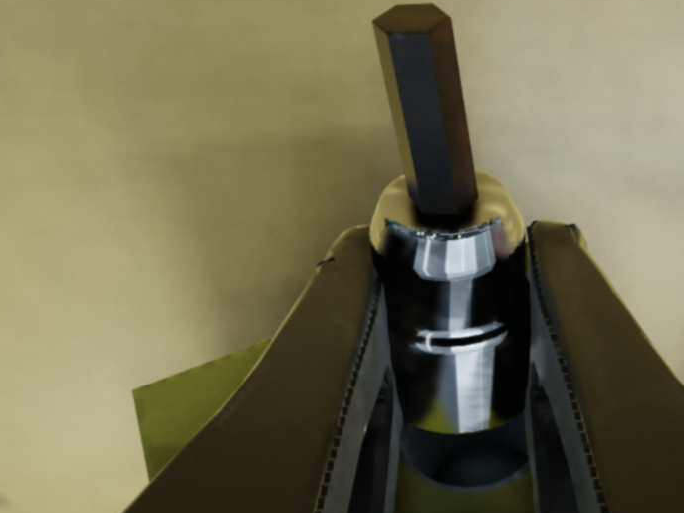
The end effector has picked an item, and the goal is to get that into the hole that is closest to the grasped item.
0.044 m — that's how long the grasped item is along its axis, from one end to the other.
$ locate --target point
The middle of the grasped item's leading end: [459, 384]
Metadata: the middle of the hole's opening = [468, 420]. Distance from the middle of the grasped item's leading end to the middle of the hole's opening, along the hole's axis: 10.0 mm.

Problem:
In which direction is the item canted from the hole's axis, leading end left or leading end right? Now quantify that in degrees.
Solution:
left, 7 deg
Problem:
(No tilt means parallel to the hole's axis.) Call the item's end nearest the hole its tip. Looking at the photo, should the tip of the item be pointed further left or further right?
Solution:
It should be pointed further right.
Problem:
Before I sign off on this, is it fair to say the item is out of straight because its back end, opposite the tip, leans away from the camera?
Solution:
Yes
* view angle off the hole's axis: 23 deg
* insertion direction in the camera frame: [0.09, 0.55, 0.83]
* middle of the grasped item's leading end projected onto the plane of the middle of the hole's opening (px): [470, 421]
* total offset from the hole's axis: 0.2 mm
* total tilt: 16 deg
